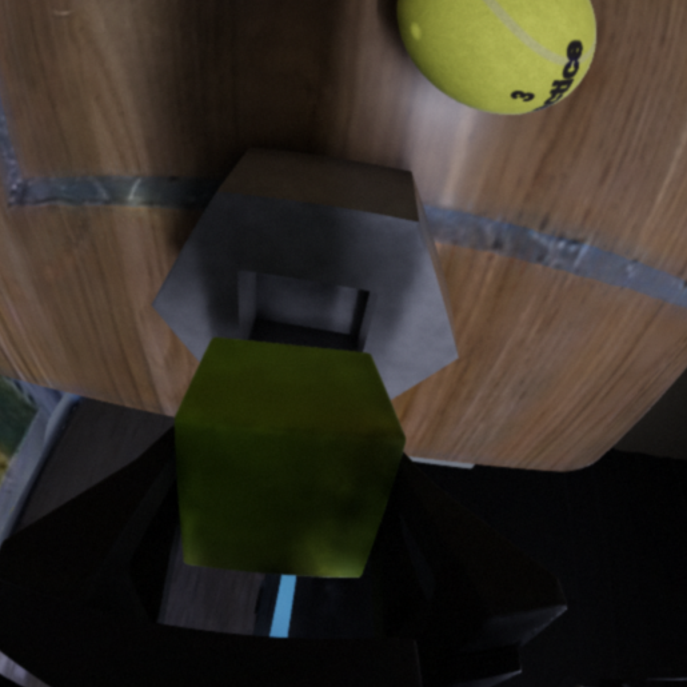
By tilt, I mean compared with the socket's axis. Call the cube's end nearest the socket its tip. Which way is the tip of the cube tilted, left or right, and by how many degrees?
Left, 6 degrees
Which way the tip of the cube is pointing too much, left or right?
It points too much to the left.
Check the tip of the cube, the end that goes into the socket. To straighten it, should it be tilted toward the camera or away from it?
Toward the camera
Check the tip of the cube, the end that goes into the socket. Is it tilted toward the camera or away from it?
Away from it
